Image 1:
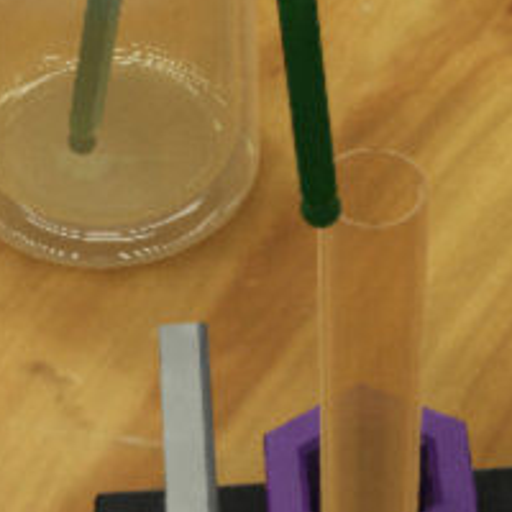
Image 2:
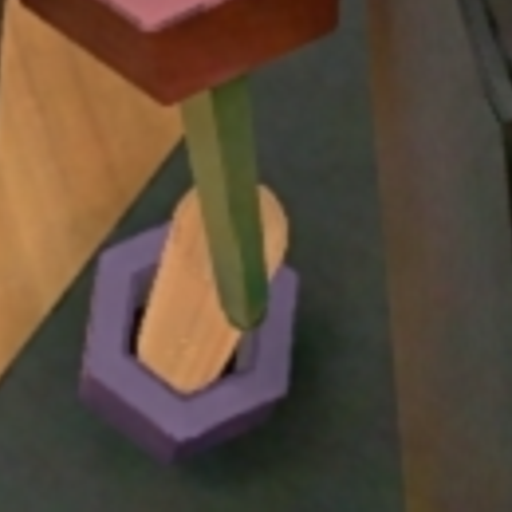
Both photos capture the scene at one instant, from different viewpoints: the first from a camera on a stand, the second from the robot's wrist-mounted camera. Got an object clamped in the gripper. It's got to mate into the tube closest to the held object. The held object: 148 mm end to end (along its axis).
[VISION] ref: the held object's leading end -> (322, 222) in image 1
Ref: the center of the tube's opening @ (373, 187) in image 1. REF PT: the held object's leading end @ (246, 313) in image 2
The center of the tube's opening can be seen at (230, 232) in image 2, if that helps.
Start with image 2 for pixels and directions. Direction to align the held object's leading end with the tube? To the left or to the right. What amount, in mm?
left, 1.8 mm

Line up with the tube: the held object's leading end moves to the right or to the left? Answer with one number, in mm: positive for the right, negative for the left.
-1.8

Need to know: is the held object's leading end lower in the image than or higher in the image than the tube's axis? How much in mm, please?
lower, 8.9 mm

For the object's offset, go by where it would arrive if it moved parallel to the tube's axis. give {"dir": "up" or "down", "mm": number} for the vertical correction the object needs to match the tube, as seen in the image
{"dir": "up", "mm": 8.9}
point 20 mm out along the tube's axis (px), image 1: (376, 60)
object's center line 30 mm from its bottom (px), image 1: (297, 7)
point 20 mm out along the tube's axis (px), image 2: (247, 189)
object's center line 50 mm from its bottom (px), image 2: (230, 209)
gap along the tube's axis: 2.1 mm
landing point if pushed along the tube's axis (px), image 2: (244, 316)
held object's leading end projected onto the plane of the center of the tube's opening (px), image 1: (322, 235)
